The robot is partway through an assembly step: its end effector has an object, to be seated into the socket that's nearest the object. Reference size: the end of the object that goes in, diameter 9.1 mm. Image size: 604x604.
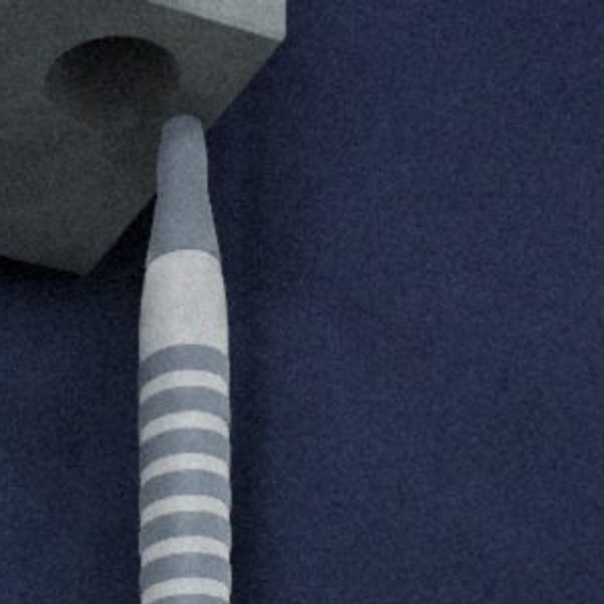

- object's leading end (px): (181, 122)
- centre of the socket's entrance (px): (112, 85)
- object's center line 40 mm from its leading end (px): (185, 529)
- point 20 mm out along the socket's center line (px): (112, 298)
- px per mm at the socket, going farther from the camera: 6.9
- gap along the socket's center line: 2 mm
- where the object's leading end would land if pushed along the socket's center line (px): (181, 100)
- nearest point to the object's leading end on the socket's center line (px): (112, 107)
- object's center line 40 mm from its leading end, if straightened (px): (181, 535)

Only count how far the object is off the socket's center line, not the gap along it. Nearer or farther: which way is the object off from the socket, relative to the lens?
Farther

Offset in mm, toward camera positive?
-3 mm

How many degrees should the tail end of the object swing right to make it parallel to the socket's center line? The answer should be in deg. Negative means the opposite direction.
-1

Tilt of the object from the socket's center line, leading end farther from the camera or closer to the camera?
farther

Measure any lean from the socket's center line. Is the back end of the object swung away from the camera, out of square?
No

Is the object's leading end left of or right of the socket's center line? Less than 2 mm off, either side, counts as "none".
right

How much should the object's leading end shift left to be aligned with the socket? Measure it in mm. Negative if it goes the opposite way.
7
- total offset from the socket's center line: 8 mm
